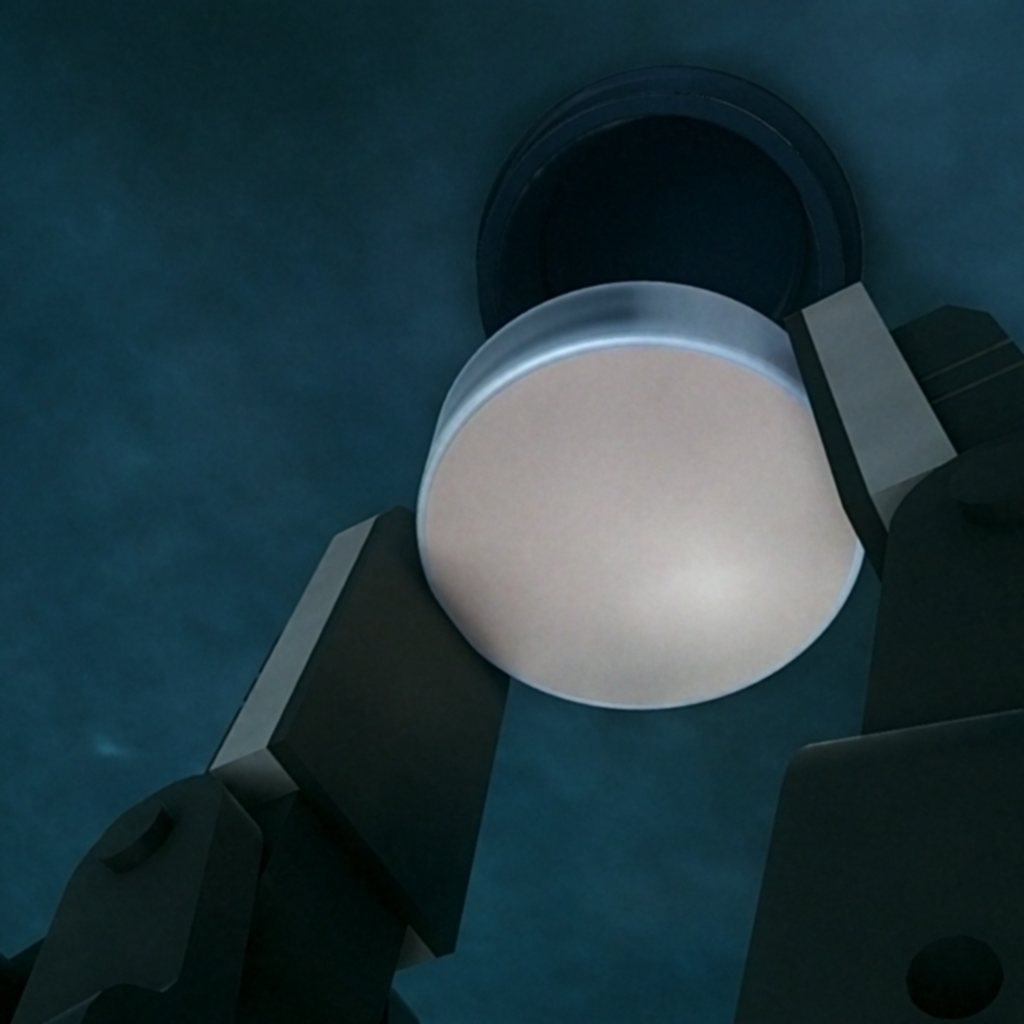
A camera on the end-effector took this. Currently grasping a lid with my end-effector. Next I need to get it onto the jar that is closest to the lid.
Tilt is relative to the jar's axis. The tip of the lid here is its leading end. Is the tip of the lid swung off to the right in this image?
No.
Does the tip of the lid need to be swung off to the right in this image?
Yes.
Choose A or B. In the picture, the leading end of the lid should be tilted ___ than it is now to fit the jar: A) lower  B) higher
A
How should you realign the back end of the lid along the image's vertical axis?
Tilt it up
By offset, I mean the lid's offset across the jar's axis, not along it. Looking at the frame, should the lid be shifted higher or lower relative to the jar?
Higher
